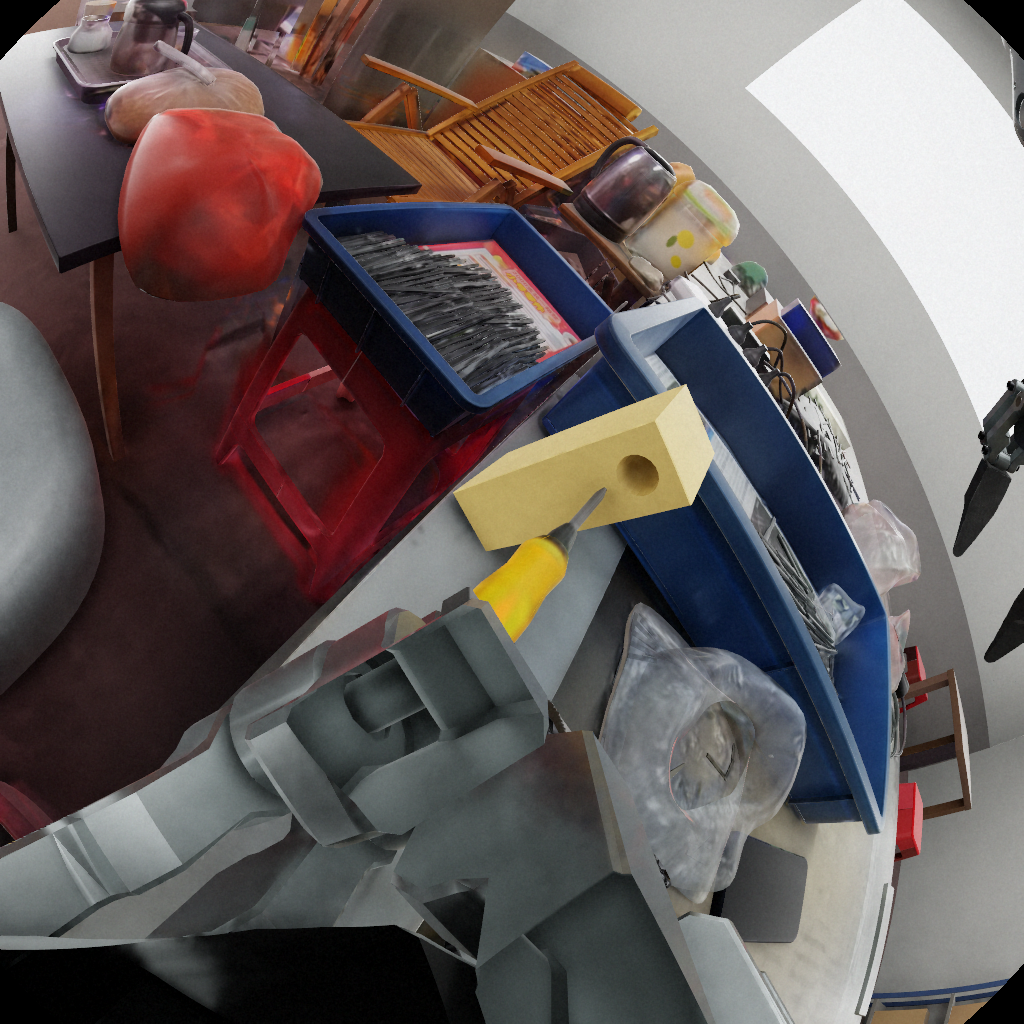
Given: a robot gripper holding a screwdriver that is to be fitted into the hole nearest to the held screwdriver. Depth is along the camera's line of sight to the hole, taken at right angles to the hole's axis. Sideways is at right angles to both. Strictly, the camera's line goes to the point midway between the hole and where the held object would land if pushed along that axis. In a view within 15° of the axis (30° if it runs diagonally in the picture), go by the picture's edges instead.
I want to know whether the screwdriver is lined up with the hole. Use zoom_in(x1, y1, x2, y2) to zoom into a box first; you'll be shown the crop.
zoom_in(490, 390, 670, 570)
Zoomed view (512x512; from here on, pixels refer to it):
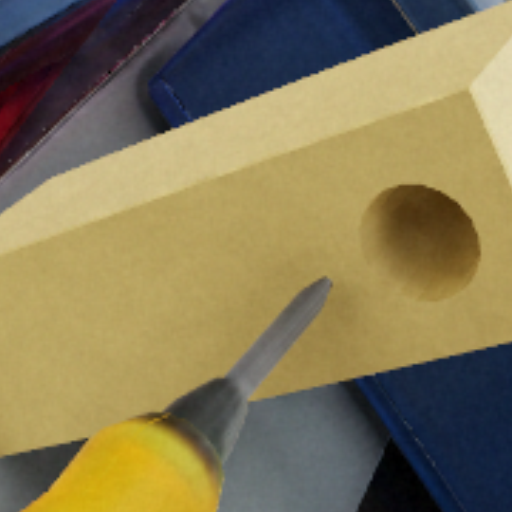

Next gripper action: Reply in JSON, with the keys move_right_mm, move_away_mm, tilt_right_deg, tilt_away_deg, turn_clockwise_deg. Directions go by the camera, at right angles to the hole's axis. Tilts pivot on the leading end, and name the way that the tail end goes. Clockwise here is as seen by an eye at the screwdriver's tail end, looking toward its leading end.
{"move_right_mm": 5.5, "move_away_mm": -10.0, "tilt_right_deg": 0, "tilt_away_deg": -1, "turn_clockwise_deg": 0}

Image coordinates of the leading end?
[326, 282]

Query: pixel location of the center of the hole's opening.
[418, 243]

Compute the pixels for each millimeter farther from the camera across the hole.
7.5

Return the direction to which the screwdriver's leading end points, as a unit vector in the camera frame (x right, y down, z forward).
[0.53, -0.48, 0.70]

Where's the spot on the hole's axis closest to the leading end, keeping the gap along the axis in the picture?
[409, 256]

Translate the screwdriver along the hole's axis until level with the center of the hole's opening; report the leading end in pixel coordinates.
[336, 269]
